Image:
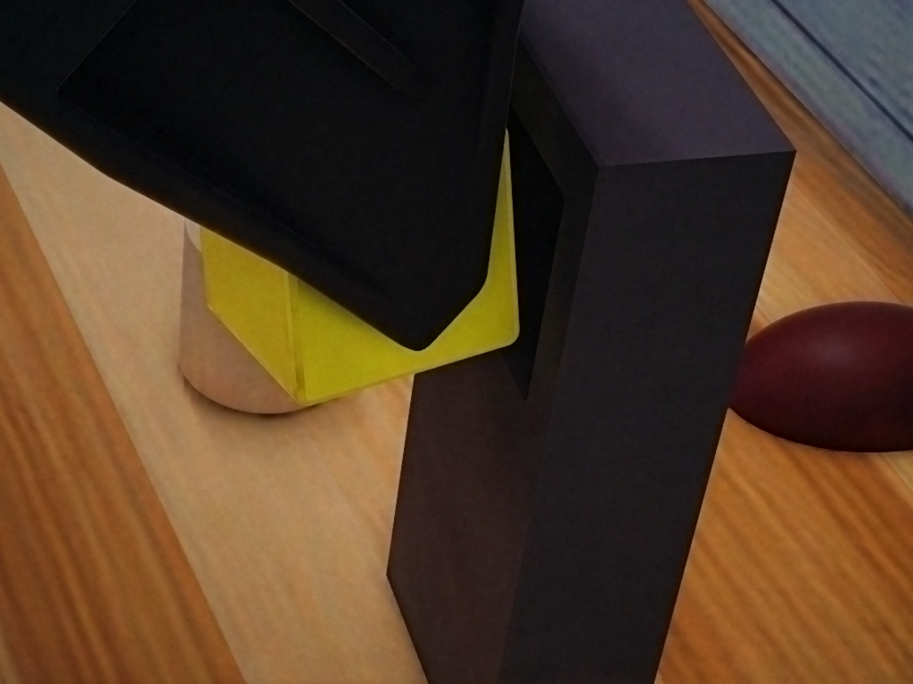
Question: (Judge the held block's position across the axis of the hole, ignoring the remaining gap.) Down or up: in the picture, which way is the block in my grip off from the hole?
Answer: up
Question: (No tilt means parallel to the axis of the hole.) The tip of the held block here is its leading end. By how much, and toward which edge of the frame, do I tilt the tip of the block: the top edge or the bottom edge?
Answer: 8° toward the bottom edge
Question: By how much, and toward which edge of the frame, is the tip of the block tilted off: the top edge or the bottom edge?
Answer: 8° toward the top edge
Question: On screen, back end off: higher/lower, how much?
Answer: Lower, 8°
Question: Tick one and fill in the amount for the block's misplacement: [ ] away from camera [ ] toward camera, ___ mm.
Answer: Away from camera, 2 mm
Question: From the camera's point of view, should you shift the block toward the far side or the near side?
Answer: The near side
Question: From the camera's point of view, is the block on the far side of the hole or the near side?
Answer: The far side
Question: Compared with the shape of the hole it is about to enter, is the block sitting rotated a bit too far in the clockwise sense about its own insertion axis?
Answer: No
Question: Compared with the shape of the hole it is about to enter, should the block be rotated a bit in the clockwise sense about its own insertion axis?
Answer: Yes
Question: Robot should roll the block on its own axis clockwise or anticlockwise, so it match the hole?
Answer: clockwise
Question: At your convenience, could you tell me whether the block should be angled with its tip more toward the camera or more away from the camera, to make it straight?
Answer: Toward
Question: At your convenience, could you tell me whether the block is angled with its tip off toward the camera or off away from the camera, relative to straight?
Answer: Away
